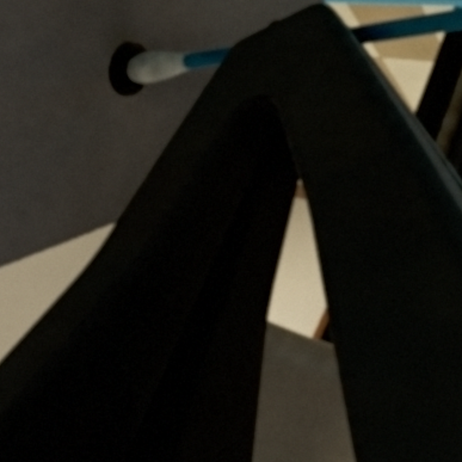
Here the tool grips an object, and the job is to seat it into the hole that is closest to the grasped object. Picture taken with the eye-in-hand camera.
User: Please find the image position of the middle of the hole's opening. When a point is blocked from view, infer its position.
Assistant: (130, 69)
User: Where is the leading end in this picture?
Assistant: (132, 69)
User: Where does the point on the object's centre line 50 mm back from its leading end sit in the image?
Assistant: (400, 28)
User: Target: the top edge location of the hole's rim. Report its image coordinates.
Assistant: (136, 41)
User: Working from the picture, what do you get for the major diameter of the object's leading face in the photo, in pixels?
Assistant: 25 px
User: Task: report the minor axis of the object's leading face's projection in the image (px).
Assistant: 20 px
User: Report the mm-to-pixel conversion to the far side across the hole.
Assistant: 4.5
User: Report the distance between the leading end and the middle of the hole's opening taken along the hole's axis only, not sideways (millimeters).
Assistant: 0.3 mm
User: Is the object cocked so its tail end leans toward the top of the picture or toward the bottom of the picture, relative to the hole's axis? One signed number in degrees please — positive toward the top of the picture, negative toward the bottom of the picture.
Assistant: +12
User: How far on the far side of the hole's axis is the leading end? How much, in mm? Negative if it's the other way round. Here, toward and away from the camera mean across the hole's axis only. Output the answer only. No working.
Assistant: +0.2
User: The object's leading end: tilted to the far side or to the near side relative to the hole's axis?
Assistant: Far side
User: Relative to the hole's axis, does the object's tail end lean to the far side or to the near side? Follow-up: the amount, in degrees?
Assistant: Near side, 10°
